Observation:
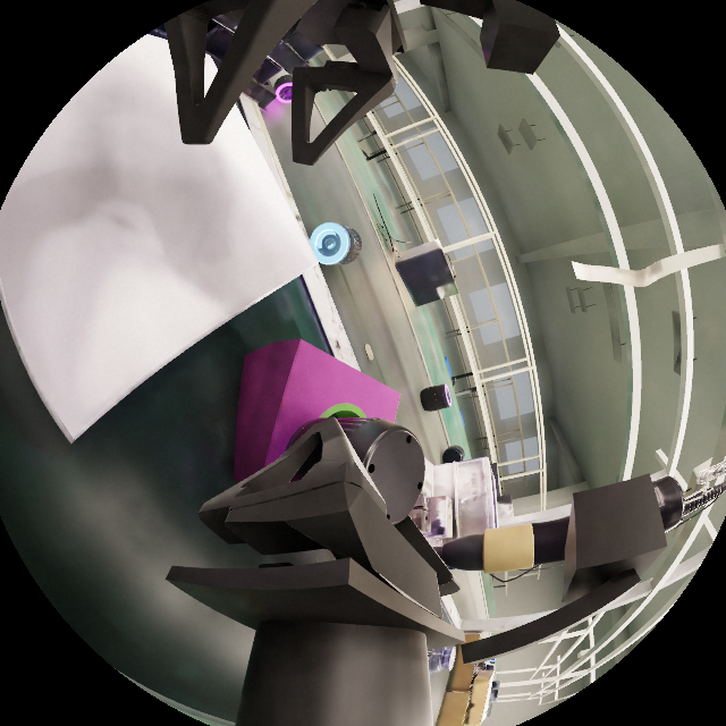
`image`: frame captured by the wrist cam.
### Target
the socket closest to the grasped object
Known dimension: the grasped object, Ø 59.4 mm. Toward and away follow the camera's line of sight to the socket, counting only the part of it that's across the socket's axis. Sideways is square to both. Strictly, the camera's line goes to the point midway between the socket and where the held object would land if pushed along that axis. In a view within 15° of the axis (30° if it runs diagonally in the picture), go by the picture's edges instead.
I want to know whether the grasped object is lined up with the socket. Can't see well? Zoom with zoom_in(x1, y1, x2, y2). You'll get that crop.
zoom_in(200, 290, 490, 580)
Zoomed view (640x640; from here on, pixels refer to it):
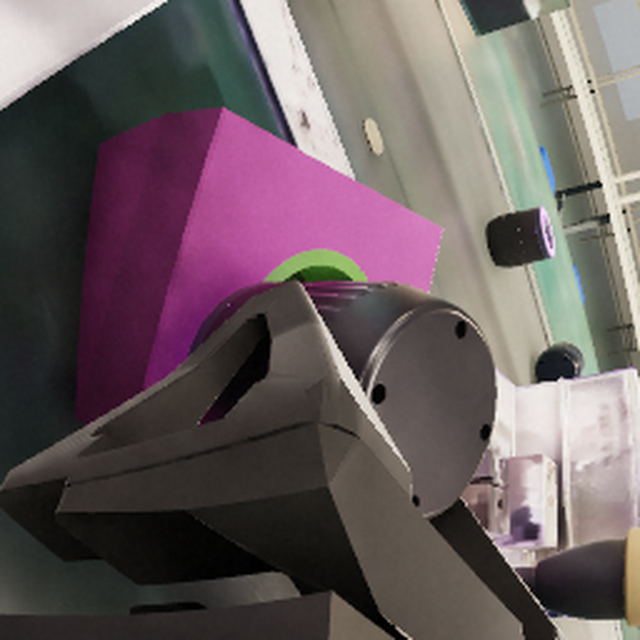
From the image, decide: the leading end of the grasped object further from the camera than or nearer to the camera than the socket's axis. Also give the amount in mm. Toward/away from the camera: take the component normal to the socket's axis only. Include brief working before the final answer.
Leading end at [266, 377], socket at [313, 352]
Gap along the axis ≈ 9.3 mm
Pushed straight in, it lands at [246, 369]
Its miss has a component of 57.5 px nearer to the camera
Scale that way ≈ 2.19 px/mm
Offset = 57.5 / 2.19 = 26.3 mm
So: Nearer, 26.3 mm
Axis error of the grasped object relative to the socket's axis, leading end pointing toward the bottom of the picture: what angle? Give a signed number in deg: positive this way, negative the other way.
+4
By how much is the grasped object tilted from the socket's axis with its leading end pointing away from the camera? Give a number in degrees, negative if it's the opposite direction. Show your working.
Leading end at [266, 377]
50 mm back along its center line: [391, 406]
If it were straight, that would be at [403, 426]
The difference has a component of 15.7 px nearer to the camera
At about 2.27 px/mm, that's 15.7 / 2.27 = 6.9 mm
Its tail end leans asin(6.9 / 50) = 8° that way, so its leading end points further from the camera
So: +8
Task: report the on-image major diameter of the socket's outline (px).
174 px
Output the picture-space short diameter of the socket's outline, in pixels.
119 px
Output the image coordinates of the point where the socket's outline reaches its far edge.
[364, 370]
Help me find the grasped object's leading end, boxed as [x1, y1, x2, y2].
[181, 282, 338, 469]
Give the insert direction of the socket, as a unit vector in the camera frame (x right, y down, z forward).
[-0.76, -0.01, 0.65]
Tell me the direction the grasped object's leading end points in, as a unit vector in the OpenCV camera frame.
[-0.70, 0.13, 0.71]
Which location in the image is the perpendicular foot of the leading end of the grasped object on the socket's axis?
[333, 358]
